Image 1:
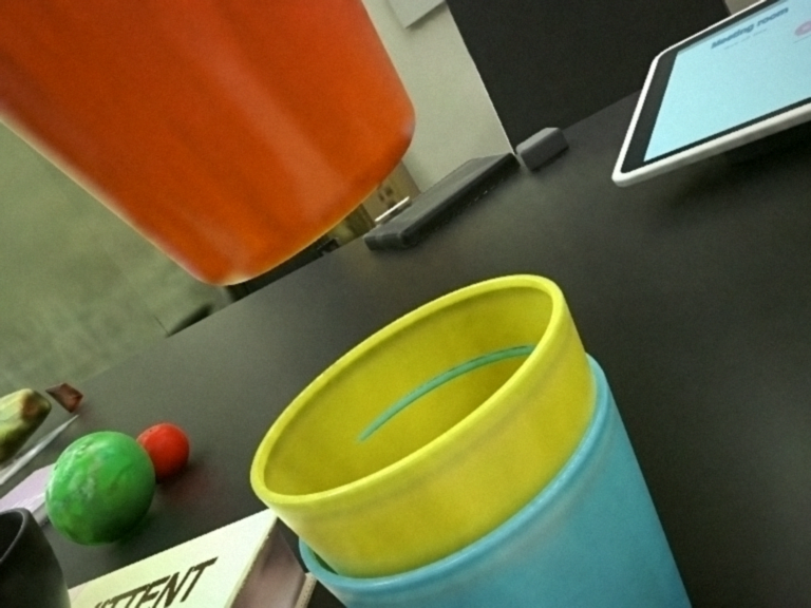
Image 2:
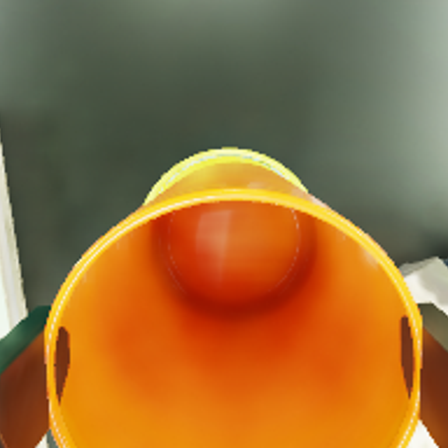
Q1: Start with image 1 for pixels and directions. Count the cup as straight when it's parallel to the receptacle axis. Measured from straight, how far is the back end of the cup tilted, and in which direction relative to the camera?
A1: 8°, toward the camera
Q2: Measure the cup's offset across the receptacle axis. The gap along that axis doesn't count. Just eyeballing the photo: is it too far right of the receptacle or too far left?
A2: It's too far right.
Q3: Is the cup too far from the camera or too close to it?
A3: Too far from the camera, by 5.7 mm.
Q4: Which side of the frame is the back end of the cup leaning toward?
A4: Left
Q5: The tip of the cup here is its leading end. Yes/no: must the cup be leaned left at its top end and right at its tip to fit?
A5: no
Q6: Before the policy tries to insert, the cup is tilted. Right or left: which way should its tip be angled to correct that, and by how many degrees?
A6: Left, 6 degrees
